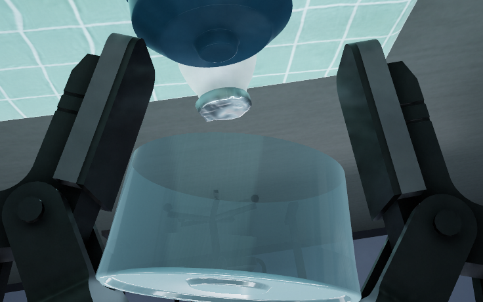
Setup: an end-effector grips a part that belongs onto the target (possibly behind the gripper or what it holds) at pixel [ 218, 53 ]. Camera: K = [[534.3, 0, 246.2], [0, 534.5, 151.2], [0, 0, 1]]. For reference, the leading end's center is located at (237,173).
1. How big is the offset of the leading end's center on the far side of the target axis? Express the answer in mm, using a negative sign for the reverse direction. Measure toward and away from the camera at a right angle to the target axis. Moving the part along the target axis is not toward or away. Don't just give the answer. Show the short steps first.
Leading end at (237,173), target at (218,53)
Gap along the axis ≈ 35.0 mm
Pushed straight on, it lands at (217,40)
Its miss has a component of 13.7 px closer to the camera
Scale that way ≈ 2.08 px/mm
Offset = 13.7 / 2.08 = 6.6 mm
So: -6.6
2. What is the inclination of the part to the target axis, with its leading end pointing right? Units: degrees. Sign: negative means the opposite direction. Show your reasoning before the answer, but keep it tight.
Leading end at (237,173)
20 mm back along its center line: (230,262)
If it were straight, that would be at (250,262)
The difference has a component of 20.1 px left
At about 4.71 px/mm, that's 20.1 / 4.71 = 4.3 mm
Its rear end leans asin(4.3 / 20) = 12° that way, so its leading end points right
So: 12
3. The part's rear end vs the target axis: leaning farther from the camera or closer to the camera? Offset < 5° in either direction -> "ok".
ok
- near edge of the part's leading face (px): (232,131)
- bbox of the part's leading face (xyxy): [130, 131, 345, 202]
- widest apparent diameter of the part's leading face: 216 px
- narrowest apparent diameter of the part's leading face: 69 px
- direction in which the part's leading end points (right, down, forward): [0.07, -0.93, 0.36]
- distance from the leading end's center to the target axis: 6.6 mm
